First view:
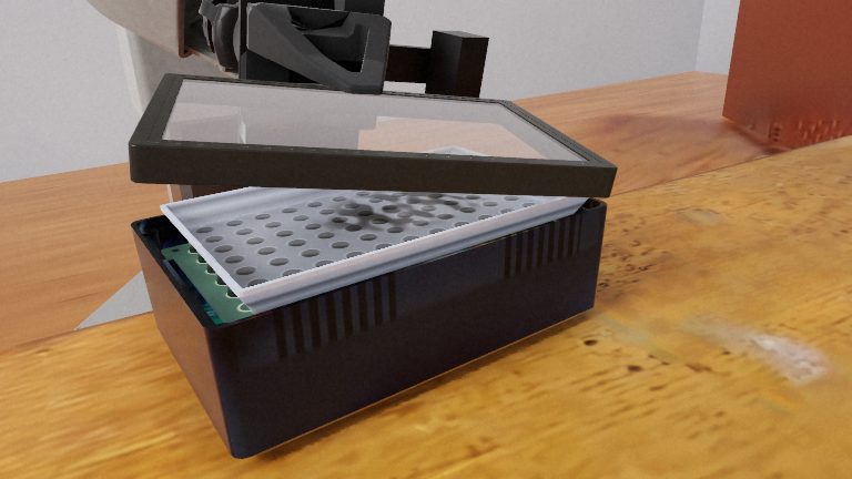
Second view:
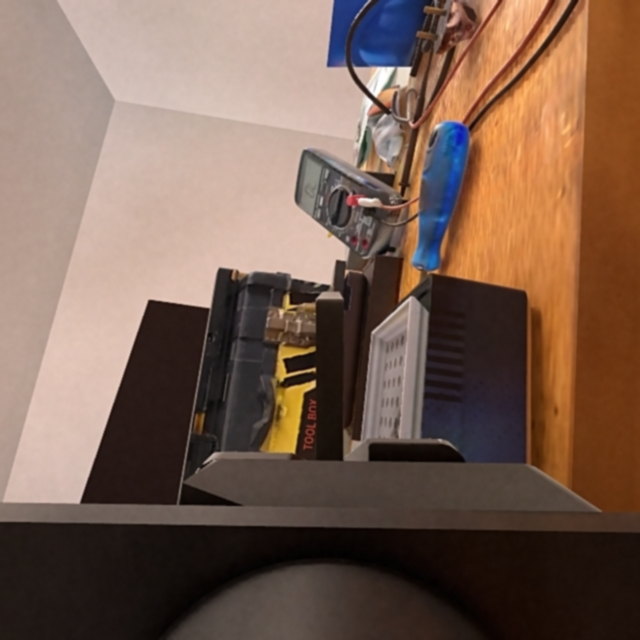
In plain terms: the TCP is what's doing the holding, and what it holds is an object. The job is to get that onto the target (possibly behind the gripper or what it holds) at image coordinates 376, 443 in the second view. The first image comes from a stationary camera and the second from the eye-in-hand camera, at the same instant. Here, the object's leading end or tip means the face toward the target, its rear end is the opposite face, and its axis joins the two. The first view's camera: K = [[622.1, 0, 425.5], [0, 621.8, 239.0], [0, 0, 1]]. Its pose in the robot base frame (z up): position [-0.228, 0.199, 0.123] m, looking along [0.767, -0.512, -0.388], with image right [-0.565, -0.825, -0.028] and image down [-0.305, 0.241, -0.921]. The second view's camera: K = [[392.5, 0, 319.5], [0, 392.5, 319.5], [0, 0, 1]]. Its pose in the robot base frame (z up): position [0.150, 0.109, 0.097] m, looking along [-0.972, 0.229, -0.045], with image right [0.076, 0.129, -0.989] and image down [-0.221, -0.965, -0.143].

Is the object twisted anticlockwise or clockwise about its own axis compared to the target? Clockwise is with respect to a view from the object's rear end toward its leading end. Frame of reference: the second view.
Clockwise

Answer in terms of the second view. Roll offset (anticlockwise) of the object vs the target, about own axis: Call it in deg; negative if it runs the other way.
-19

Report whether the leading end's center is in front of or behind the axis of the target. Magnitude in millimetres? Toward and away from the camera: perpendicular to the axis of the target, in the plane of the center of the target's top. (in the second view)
3.6 mm in front

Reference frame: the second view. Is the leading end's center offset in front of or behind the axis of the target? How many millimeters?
3.6 mm in front

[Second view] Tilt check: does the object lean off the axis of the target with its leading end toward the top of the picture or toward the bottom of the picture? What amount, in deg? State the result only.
7° up

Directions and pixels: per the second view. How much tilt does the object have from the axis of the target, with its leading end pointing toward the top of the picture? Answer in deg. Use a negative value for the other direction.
7

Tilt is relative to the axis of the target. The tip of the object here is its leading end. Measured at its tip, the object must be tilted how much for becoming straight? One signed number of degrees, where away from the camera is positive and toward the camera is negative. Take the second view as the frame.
+7°

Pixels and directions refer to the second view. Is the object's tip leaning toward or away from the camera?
It's leaning toward the camera.

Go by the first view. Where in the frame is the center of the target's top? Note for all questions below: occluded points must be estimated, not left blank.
(378, 197)

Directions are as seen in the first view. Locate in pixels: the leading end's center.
(369, 144)

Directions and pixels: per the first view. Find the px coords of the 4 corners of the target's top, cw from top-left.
(158, 205), (454, 144), (596, 189), (237, 294)

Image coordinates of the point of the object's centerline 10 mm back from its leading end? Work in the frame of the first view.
(372, 116)

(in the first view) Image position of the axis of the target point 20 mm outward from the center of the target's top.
(375, 141)

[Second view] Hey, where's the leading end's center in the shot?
(340, 438)

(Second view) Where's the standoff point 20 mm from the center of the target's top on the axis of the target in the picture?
(335, 438)

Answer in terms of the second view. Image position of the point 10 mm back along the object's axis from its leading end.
(319, 438)

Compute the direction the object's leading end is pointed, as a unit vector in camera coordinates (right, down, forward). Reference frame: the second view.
[1.00, 0.00, -0.03]

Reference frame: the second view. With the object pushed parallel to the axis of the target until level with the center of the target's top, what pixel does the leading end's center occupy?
(377, 443)

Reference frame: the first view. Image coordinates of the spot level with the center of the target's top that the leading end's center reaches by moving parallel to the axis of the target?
(372, 194)

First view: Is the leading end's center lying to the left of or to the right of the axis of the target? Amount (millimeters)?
1.9 mm left
